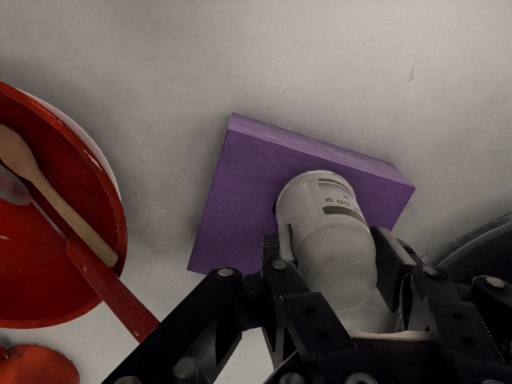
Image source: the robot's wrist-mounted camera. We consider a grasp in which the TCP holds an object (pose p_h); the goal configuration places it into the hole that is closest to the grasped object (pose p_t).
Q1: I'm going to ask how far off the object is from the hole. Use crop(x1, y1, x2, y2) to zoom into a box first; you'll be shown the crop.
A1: crop(250, 100, 470, 320)
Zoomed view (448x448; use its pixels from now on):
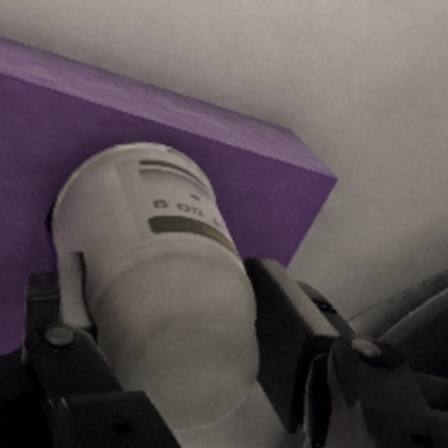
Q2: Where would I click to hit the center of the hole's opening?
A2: (125, 234)
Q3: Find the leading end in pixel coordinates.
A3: (133, 220)
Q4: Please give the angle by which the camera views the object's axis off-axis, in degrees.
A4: 25.7
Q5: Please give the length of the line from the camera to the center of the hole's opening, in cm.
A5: 20.6 cm
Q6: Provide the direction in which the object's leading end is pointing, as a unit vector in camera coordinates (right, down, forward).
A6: [0.02, -0.37, 0.93]
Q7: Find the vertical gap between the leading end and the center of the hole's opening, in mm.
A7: 4.4
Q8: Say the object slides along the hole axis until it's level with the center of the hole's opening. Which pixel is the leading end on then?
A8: (130, 213)
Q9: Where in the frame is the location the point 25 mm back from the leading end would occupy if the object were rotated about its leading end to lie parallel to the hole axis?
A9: (148, 269)
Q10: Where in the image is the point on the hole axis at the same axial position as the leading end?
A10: (127, 242)
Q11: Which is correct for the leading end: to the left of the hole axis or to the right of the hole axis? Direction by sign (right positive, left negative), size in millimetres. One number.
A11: 3.2
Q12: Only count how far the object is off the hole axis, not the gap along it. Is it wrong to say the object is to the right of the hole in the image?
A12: No
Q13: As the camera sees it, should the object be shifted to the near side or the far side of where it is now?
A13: the far side
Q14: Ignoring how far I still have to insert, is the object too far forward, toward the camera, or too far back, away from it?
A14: It's too far forward.
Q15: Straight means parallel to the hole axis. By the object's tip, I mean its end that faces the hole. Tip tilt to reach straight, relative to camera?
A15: 4.4° toward the camera.
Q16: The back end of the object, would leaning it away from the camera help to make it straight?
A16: Yes
